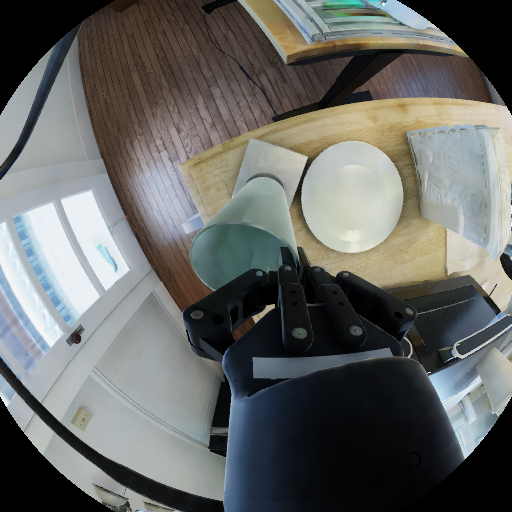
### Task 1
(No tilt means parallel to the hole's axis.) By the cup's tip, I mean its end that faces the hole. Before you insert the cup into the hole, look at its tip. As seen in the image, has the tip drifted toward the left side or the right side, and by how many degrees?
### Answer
The right side, 5 degrees
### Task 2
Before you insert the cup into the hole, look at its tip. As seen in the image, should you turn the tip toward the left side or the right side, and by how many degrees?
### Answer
The left side, 5 degrees
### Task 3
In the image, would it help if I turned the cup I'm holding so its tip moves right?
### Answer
No
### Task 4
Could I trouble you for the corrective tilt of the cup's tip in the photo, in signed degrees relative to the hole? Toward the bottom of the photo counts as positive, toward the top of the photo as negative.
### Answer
+18°
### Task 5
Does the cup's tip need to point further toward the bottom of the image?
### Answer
Yes
